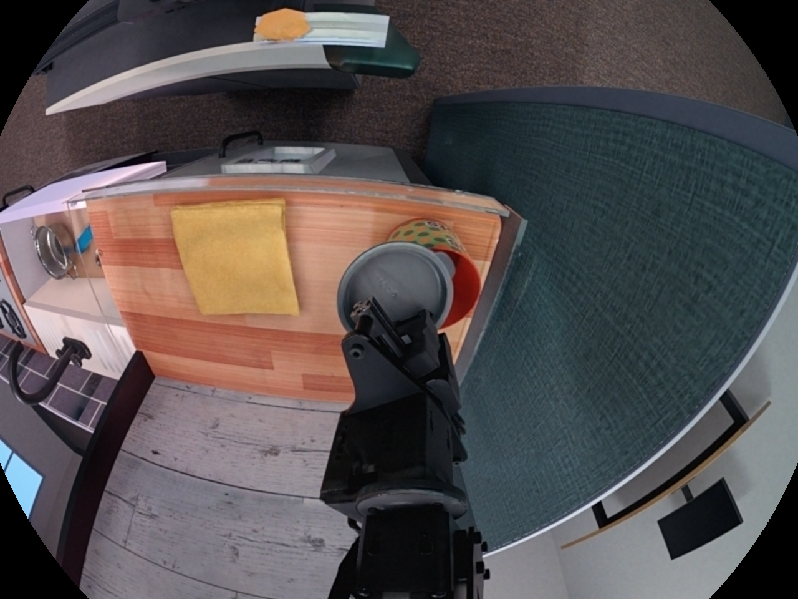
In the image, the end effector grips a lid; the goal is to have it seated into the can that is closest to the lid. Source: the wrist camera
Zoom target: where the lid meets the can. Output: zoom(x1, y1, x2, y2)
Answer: zoom(240, 150, 550, 460)
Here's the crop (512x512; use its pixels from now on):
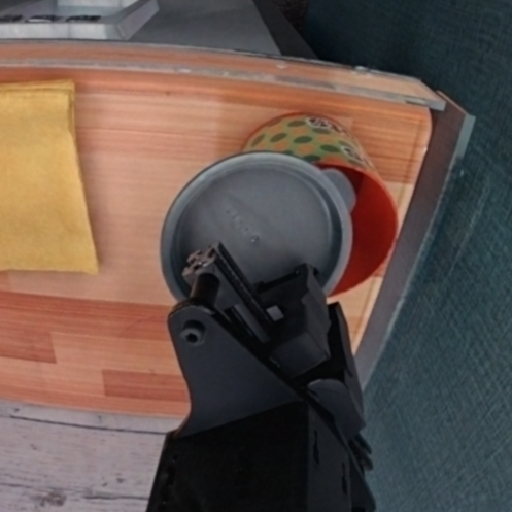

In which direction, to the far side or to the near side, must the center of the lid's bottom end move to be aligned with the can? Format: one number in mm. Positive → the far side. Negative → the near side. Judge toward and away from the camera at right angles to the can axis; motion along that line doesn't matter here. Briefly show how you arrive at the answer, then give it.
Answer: Leading end at [255, 242], can at [318, 237]
Gap along the axis ≈ 14.6 mm
Pushed straight in, it lands at [253, 219]
Its miss has a component of 30.6 px to the near side
Scale that way ≈ 2.23 px/mm
Offset = 30.6 / 2.23 = 13.7 mm
Answer: +13.7

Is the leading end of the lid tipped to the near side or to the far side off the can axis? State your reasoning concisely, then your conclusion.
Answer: Leading end at [255, 242]
10 mm back along its center line: [262, 254]
If it were straight, that would be at [257, 259]
The difference has a component of 3.6 px to the near side
At about 2.49 px/mm, that's 3.6 / 2.49 = 1.4 mm
Its tail end leans asin(1.4 / 10) = 8° that way, so its leading end points to the far side
Answer: Far side

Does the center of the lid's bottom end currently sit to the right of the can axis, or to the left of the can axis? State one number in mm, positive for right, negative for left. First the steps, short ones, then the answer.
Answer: Leading end at [255, 242], can at [318, 237]
Gap along the axis ≈ 14.6 mm
Pushed straight in, it lands at [253, 219]
Its miss has a component of 60.7 px left
Scale that way ≈ 2.68 px/mm
Offset = 60.7 / 2.68 = 22.6 mm
Answer: -22.6

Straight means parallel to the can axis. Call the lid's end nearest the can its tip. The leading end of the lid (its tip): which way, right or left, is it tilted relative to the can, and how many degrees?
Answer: Left, 11°

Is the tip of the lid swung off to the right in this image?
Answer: No.
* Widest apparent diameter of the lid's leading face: 162 px
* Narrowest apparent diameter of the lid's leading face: 145 px
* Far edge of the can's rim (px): [328, 296]
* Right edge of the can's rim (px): [396, 220]
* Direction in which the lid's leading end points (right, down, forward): [-0.23, -0.40, 0.89]
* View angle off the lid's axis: 27°
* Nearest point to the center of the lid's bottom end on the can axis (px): [325, 259]
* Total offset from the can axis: 26.5 mm
